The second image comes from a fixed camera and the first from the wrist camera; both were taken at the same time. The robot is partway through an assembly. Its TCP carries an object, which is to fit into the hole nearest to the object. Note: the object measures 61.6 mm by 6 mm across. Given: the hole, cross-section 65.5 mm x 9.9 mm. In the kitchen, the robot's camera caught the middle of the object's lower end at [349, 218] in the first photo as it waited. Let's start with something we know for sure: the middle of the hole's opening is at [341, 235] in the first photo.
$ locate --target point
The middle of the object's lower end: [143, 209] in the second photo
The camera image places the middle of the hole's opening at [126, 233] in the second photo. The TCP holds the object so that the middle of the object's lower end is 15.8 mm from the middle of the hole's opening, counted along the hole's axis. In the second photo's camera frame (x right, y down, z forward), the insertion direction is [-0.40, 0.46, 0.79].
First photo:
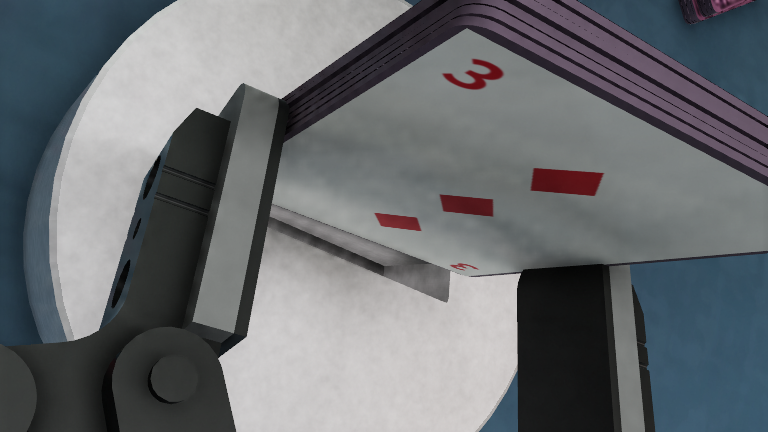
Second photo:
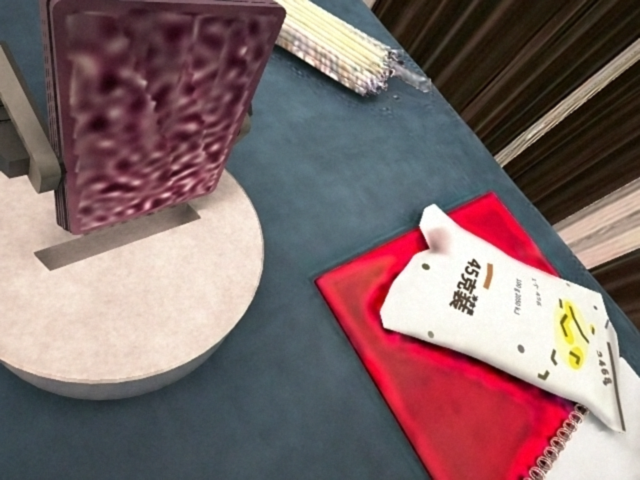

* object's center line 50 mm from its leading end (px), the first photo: [488, 181]
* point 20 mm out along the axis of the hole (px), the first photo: [387, 229]
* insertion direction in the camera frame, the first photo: [-0.51, 0.08, 0.85]
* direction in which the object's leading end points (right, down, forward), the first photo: [-0.45, 0.11, 0.89]
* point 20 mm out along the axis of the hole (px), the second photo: [126, 209]
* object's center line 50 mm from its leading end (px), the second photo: [161, 121]
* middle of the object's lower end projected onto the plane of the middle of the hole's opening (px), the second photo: [142, 228]
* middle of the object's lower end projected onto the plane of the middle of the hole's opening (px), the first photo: [315, 224]
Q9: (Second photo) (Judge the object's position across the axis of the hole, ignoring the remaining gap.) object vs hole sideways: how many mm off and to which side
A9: 6 mm, right
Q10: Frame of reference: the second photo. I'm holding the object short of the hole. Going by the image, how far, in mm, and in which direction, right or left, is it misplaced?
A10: 6 mm, right
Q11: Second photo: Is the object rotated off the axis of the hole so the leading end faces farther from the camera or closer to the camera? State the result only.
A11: closer
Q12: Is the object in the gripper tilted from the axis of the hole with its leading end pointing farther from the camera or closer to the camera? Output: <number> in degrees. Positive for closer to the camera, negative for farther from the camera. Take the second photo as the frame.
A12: 2
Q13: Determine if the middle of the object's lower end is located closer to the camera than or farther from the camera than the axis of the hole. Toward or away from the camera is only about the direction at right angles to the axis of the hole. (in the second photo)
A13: farther
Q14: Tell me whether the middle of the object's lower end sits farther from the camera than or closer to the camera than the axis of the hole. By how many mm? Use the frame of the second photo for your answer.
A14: farther, 3 mm
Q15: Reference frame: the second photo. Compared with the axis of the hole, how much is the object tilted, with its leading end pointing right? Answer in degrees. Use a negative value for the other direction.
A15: -4
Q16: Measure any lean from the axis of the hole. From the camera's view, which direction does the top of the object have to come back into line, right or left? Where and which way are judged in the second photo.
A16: Left
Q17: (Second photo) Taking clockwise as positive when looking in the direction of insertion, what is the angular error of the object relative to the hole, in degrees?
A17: -2°
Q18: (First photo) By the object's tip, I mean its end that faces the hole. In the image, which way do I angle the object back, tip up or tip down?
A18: Tip up
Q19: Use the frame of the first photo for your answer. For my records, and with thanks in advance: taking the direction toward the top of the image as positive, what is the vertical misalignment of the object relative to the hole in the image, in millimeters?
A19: +3 mm
